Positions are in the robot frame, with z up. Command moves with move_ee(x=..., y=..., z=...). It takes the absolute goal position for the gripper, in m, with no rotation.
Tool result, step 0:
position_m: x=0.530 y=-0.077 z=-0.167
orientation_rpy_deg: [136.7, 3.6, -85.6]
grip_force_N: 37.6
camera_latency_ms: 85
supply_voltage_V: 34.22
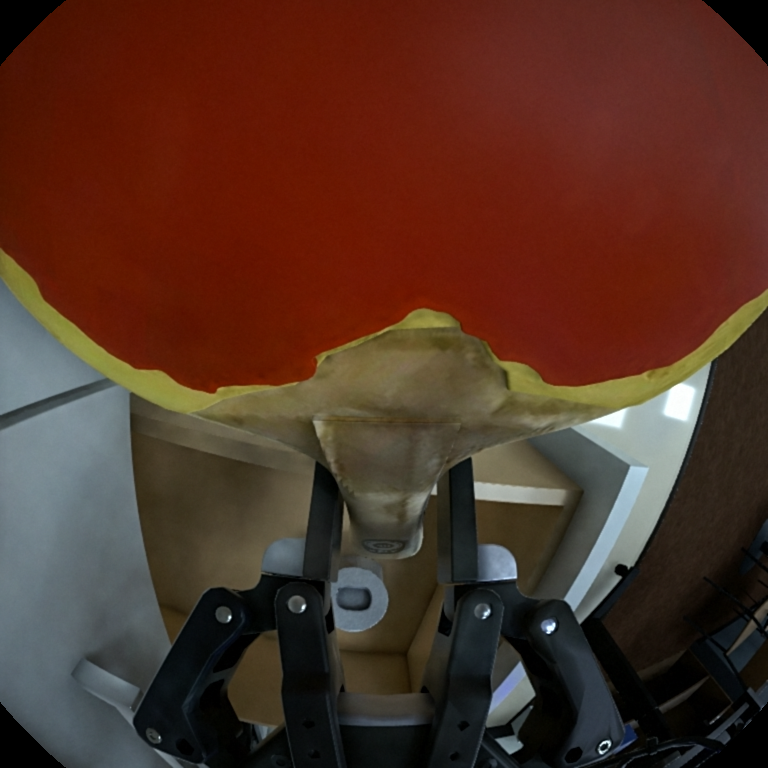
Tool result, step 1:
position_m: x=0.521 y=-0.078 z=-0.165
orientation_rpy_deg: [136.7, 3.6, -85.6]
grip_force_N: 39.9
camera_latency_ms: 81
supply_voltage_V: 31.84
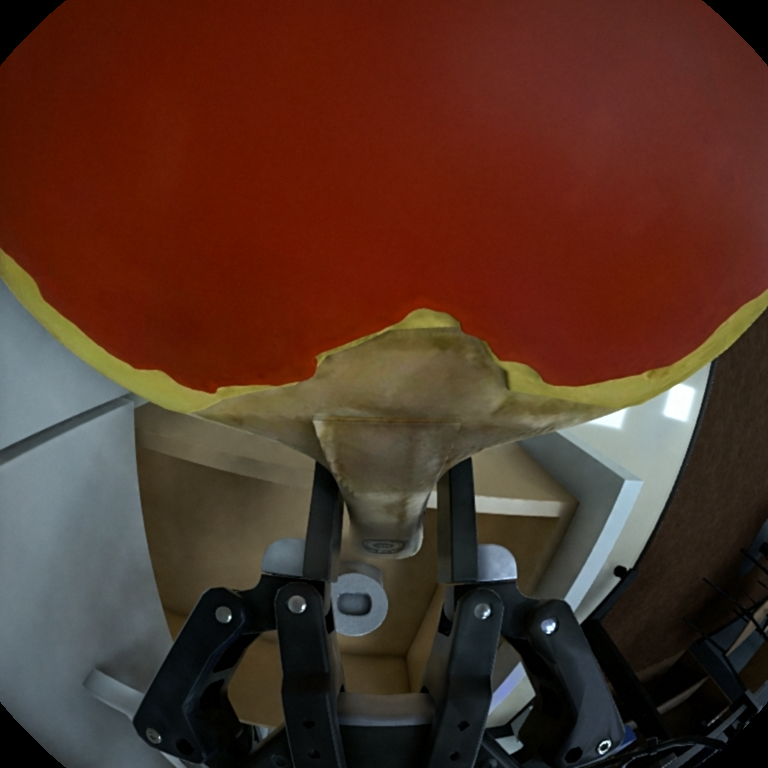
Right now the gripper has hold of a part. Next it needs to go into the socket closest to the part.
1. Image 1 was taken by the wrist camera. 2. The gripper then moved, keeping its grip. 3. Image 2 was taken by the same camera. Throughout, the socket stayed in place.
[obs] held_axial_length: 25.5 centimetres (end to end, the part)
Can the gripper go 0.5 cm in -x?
move_ee(x=0.516, y=-0.078, z=-0.165)

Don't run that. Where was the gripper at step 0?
x=0.530 y=-0.077 z=-0.167

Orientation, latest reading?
[136.7, 3.6, -85.6]

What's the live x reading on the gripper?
0.521
